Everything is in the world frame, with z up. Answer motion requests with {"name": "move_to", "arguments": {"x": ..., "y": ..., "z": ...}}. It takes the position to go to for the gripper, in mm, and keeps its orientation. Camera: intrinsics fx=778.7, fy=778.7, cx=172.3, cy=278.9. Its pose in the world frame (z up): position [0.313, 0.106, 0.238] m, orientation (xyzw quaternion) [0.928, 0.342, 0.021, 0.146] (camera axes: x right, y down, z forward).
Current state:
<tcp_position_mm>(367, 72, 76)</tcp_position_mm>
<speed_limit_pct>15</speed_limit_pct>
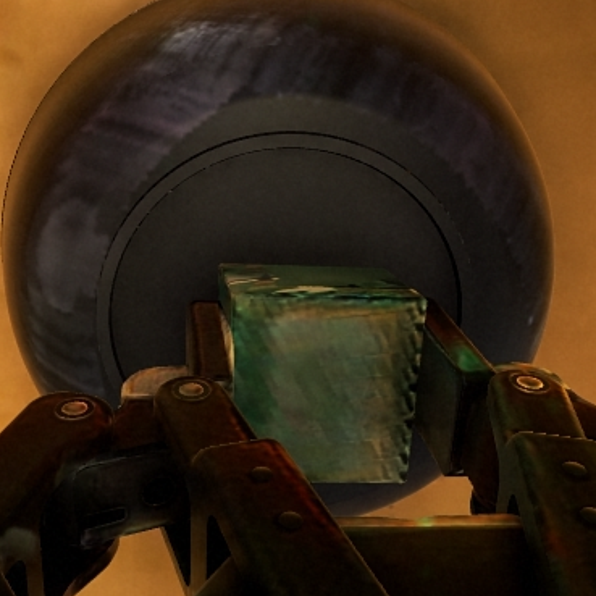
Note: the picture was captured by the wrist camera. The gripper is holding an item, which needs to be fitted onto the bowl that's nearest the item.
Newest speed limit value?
15%

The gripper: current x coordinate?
367 mm

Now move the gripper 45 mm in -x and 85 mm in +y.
{"name": "move_to", "arguments": {"x": 322, "y": 157, "z": 76}}

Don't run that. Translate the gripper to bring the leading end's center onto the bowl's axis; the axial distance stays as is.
{"name": "move_to", "arguments": {"x": 362, "y": 72, "z": 76}}
